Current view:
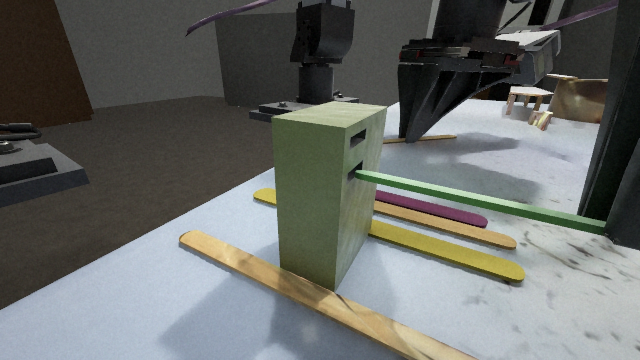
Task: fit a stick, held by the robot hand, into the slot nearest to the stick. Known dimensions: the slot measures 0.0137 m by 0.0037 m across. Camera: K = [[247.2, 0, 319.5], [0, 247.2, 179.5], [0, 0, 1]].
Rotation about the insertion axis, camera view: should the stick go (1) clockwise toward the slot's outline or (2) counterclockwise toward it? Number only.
2

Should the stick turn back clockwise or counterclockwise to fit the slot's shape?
counterclockwise
